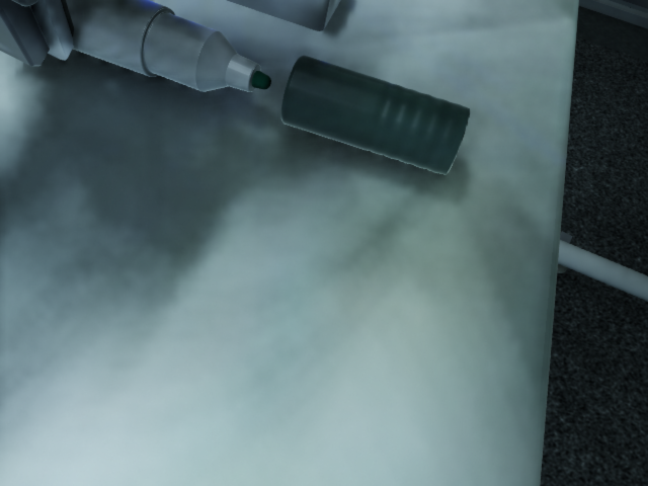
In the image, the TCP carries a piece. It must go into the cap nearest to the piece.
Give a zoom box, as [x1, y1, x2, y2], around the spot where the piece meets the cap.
[150, 10, 340, 200]
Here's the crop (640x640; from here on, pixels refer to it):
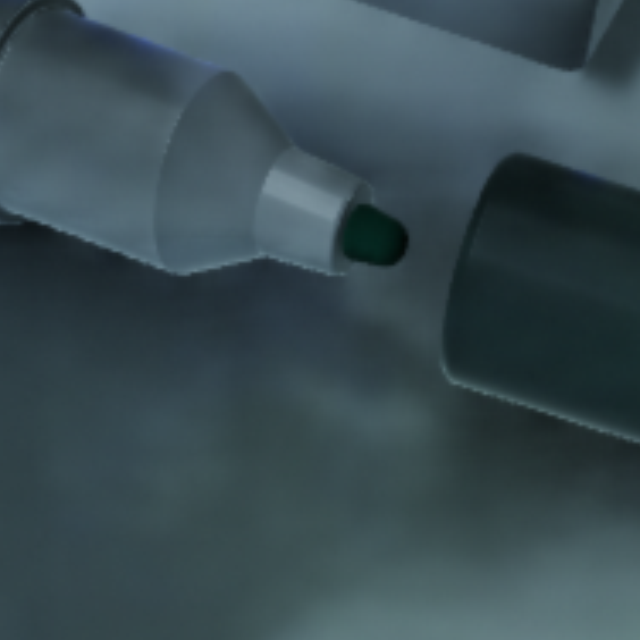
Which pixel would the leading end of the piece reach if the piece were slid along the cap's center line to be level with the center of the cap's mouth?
(472, 270)
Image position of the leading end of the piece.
(404, 248)
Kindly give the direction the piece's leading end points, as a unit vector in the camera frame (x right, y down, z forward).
[0.92, 0.38, -0.13]
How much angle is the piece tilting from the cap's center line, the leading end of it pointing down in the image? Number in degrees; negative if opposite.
3
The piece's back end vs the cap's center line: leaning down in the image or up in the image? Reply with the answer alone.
up
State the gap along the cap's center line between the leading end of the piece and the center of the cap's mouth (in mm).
5.2 mm
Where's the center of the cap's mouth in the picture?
(479, 266)
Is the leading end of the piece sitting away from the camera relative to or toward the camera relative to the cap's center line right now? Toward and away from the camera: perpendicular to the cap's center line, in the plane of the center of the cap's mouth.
toward
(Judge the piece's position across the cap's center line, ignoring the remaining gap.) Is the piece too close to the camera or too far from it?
Too close
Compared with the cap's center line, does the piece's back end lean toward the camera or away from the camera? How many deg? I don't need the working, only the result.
away, 4°
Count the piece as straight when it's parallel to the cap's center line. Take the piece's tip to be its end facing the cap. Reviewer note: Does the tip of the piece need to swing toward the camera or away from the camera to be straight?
The tip needs to swing 4° away from the camera.
